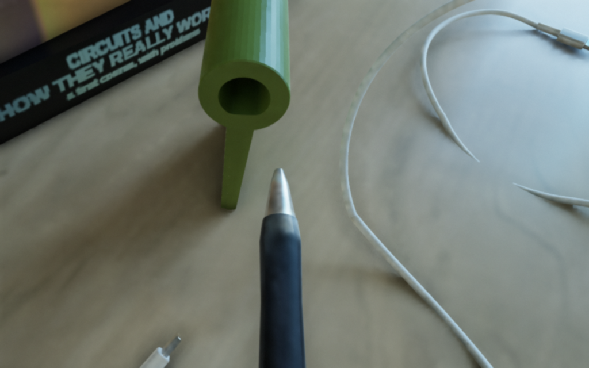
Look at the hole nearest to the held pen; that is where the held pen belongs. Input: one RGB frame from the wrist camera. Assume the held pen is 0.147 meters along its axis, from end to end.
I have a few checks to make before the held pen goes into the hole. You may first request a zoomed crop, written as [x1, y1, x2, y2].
[180, 30, 450, 300]
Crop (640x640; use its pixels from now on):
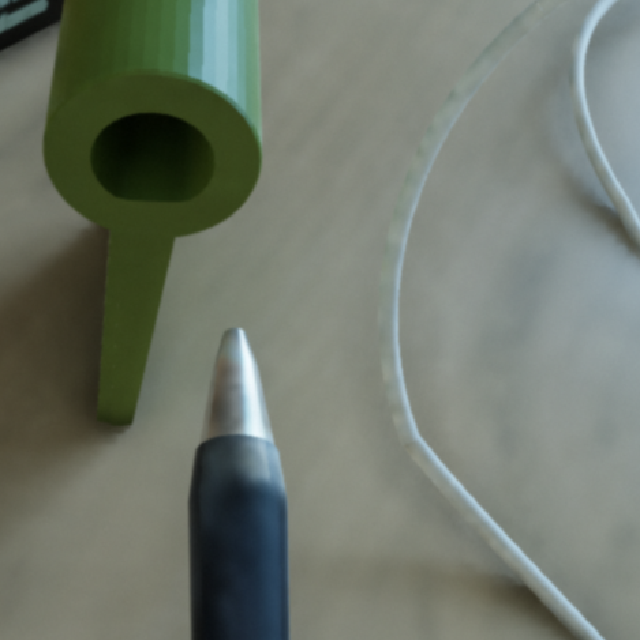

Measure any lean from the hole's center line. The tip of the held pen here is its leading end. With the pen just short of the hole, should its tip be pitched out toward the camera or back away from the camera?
Back away from the camera

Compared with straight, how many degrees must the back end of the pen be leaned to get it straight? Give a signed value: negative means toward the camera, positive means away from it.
-7°

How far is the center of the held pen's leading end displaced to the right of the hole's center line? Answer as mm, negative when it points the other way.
10.6

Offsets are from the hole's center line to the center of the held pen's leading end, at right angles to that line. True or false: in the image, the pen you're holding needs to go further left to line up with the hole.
True

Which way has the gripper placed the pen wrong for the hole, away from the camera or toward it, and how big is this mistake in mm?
Away from the camera, 5.2 mm.

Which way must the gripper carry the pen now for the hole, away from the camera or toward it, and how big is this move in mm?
Toward the camera, 5.2 mm.
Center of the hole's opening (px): [152, 162]
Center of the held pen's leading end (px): [234, 333]
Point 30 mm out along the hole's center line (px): [141, 343]
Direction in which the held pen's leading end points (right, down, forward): [-0.01, -0.85, 0.53]
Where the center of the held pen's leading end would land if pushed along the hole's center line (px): [234, 195]
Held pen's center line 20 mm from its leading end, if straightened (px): [235, 475]
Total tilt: 7°
